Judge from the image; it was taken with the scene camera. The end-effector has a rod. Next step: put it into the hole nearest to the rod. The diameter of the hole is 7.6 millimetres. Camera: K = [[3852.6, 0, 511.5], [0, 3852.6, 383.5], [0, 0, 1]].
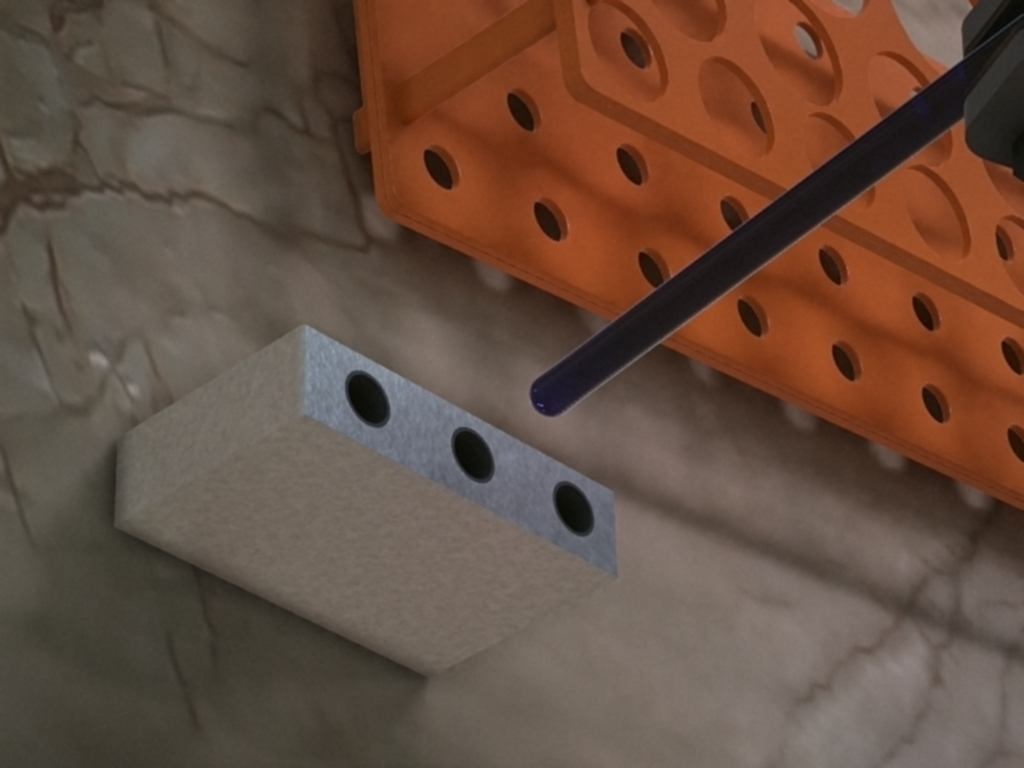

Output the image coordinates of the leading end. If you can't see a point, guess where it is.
(537, 404)
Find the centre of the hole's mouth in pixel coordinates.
(472, 455)
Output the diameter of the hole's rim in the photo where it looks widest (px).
53
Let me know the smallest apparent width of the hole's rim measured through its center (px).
31
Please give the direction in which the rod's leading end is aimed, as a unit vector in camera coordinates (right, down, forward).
[-0.61, 0.46, 0.65]
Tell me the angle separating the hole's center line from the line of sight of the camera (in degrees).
54
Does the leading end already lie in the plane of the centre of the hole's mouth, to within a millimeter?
no
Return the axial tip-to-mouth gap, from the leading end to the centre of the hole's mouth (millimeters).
13.1
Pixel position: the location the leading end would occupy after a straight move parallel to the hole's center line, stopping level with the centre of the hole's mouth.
(472, 442)
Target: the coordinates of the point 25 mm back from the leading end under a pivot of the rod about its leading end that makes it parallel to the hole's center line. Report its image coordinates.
(668, 331)
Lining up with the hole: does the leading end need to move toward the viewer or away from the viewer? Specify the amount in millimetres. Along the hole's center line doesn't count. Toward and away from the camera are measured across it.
1.5 mm toward
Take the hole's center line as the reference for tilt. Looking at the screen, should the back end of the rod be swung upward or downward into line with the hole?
downward
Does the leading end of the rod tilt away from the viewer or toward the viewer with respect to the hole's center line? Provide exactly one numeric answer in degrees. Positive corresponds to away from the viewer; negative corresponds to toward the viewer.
6
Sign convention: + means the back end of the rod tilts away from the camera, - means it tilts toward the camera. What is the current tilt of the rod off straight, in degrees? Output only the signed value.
-6
